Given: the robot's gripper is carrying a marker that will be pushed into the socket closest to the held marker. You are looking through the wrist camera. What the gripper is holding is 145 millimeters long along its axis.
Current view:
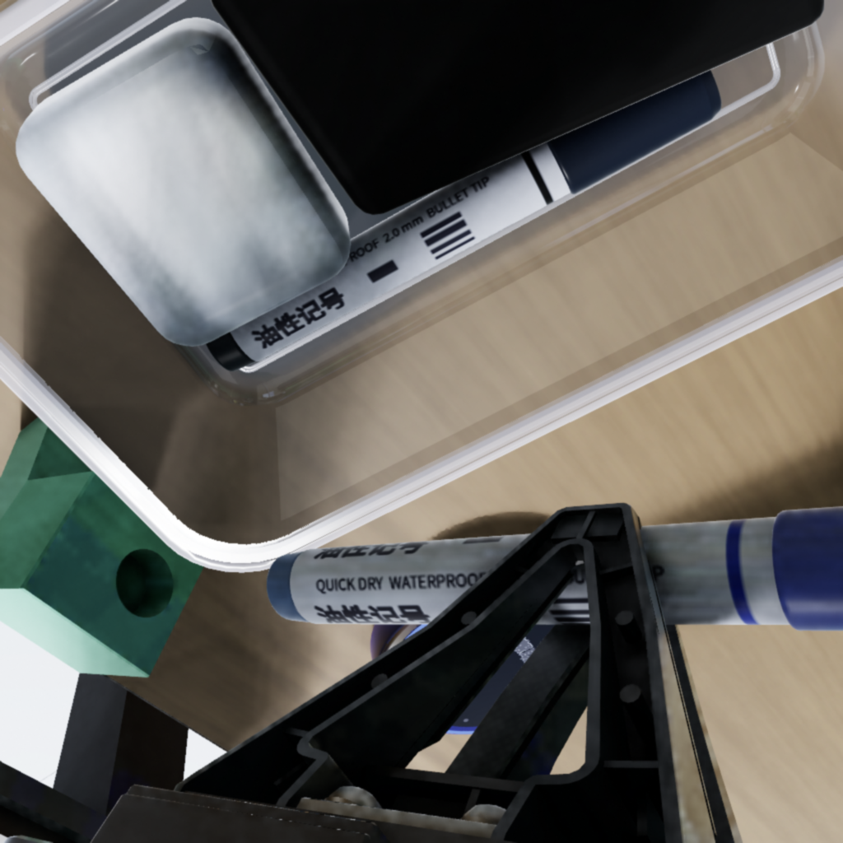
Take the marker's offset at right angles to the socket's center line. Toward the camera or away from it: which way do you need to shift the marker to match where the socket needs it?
Toward
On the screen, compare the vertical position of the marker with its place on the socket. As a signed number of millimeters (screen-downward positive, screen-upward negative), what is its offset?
+2 mm
